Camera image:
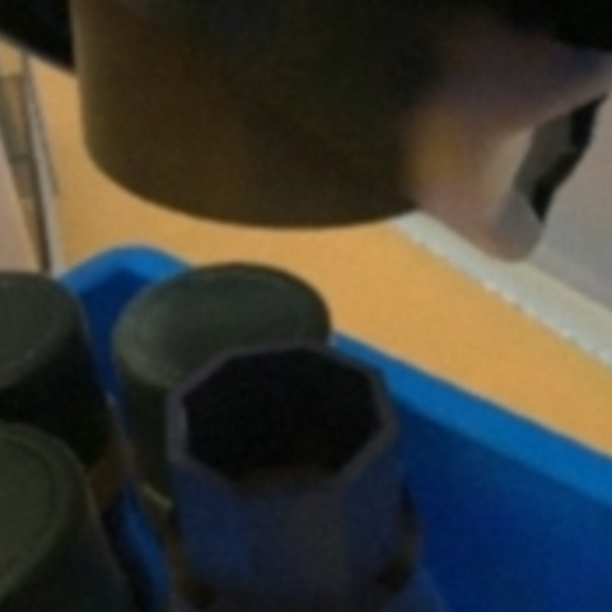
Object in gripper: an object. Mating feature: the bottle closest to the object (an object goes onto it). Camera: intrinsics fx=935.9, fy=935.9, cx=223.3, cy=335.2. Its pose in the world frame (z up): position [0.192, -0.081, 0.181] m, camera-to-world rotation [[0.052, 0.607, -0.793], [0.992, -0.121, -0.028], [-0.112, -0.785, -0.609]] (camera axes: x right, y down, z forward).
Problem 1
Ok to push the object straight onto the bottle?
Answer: Not yet. Tilt the object's rear end 7.1 degrees left, pivoting on its lower end. Shift the object 2 mm left and 1 mm away from the camera. Then push it straight on.
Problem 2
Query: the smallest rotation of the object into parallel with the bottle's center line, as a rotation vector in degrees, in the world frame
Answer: [7, 0, 0]
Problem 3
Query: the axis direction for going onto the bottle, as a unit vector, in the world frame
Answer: [0.00, 0.00, -1.00]
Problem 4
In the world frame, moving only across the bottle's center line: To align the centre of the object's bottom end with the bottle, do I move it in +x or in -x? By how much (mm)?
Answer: 1 mm -x
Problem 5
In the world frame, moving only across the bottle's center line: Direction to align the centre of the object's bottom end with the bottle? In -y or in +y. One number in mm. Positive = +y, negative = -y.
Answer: -2
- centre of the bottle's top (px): (278, 412)
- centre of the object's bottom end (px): (281, 132)
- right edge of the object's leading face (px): (479, 133)
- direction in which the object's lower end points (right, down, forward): [-0.01, 0.80, 0.60]
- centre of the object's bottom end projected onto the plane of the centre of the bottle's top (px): (305, 420)
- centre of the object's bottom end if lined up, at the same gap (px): (248, 126)
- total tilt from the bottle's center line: 7.1 degrees
